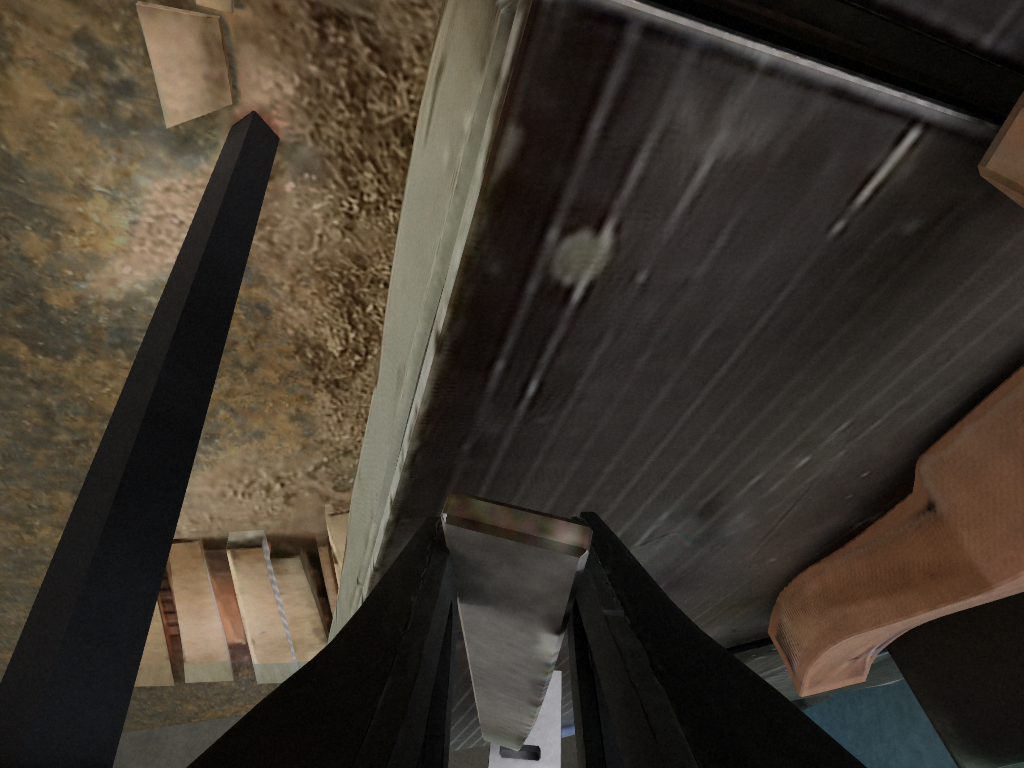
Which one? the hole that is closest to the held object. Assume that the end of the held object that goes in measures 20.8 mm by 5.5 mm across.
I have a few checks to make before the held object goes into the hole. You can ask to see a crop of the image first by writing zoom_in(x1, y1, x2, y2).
zoom_in(430, 638, 560, 768)
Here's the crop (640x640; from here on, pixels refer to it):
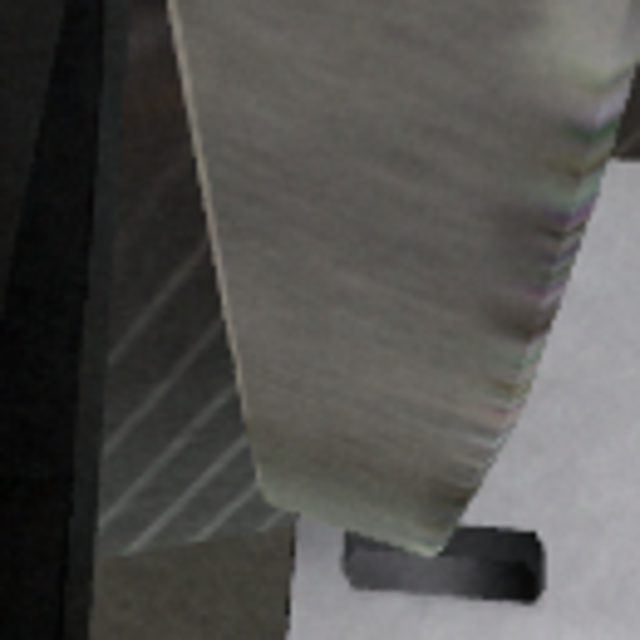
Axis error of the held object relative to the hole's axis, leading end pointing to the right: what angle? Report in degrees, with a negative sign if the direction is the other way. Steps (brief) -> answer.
Leading end at (352, 505)
50 mm back along its center line: (354, 449)
If it were straight, that would be at (347, 410)
The difference has a component of 7.9 px to the right
At about 10.56 px/mm, that's 7.9 / 10.56 = 0.7 mm
Its tail end leans asin(0.7 / 50) = 1° that way, so its leading end points to the left
So: -1
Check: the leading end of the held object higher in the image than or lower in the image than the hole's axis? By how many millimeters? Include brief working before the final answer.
Leading end at (352, 505), hole at (443, 559)
Gap along the axis ≈ 1.4 mm
Pushed straight in, it lands at (353, 507)
Its miss has a component of 51.5 px toward the top of the picture
Scale that way ≈ 10.94 px/mm
Offset = 51.5 / 10.94 = 4.7 mm
So: 4.7 mm higher
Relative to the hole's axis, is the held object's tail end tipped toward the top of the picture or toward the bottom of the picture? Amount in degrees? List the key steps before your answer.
Leading end at (352, 505)
50 mm back along its center line: (354, 449)
If it were straight, that would be at (347, 410)
The difference has a component of 37.9 px toward the bottom of the picture
At about 12.3 px/mm, that's 37.9 / 12.3 = 3.1 mm
Its tail end leans asin(3.1 / 50) = 4° that way, so its leading end points toward the top of the picture
So: 4° down
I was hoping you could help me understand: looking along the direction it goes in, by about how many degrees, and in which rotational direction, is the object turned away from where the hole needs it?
11° clockwise
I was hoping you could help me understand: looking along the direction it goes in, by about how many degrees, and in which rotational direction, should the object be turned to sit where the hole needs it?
11° counterclockwise
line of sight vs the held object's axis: 5°
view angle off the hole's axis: 8°
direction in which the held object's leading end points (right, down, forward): [-0.02, 0.62, 0.78]
